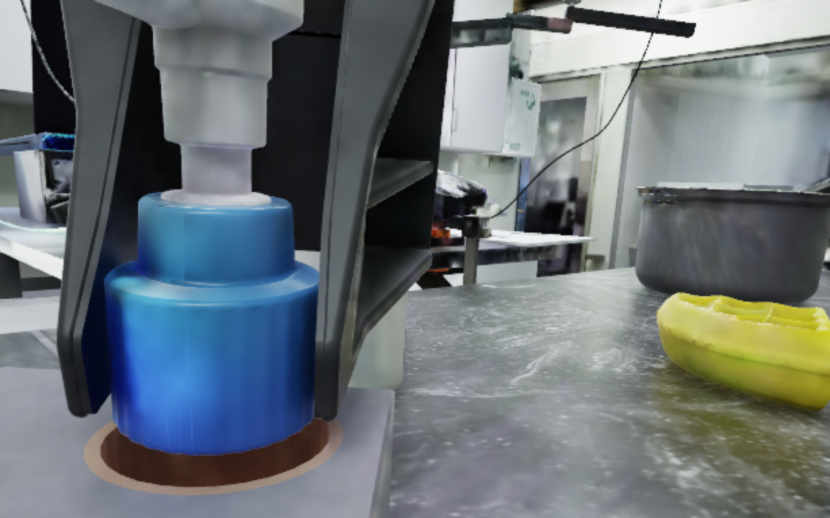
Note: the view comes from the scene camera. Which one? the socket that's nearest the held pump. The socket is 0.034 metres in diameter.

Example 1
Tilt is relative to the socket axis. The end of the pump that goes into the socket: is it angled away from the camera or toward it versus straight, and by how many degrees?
Away from the camera, 6°
